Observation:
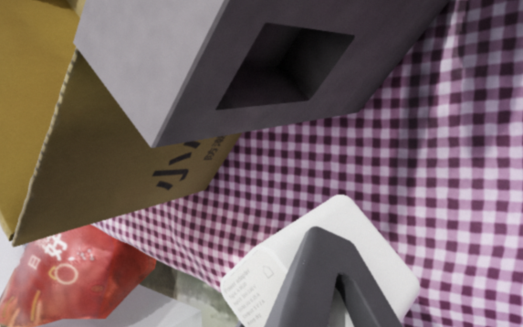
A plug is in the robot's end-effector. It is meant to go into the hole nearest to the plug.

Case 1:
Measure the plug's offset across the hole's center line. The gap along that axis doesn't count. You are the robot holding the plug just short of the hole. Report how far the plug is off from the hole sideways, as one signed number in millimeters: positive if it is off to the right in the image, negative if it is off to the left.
-33 mm
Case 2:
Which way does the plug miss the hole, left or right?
left
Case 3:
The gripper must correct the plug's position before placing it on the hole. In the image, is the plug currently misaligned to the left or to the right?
To the left
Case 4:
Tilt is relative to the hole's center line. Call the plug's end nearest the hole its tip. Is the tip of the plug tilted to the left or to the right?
The tip is tilted to the right.
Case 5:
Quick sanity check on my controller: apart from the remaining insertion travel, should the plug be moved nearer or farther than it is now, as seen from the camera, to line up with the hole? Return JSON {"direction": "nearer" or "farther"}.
{"direction": "nearer"}
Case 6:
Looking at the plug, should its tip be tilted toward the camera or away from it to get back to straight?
away
